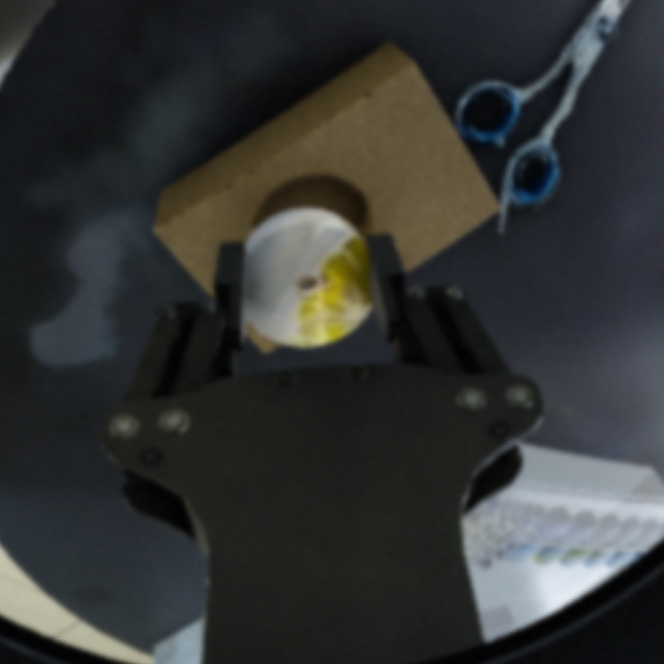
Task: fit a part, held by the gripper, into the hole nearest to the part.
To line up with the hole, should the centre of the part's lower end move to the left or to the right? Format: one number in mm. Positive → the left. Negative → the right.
-6.0
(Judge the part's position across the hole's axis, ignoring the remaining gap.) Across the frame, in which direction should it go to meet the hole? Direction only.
right
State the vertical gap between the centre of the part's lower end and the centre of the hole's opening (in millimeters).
19.5 mm
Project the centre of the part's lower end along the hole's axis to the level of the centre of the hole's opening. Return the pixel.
(297, 238)
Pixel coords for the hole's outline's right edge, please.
(372, 213)
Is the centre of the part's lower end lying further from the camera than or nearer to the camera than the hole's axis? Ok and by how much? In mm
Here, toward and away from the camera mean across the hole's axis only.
Further, 2.2 mm
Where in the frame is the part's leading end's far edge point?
(318, 323)
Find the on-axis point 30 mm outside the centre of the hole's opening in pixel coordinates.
(326, 276)
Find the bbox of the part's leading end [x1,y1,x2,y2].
[239, 207, 367, 324]
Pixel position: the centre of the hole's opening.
(313, 228)
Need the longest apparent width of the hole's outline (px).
122 px
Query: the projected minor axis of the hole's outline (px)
101 px
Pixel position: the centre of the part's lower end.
(304, 268)
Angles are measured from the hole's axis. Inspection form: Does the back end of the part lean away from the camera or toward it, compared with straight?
The back end leans 15° toward the camera.
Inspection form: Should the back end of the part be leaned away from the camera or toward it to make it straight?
The back end should be leaned 15° away from the camera.
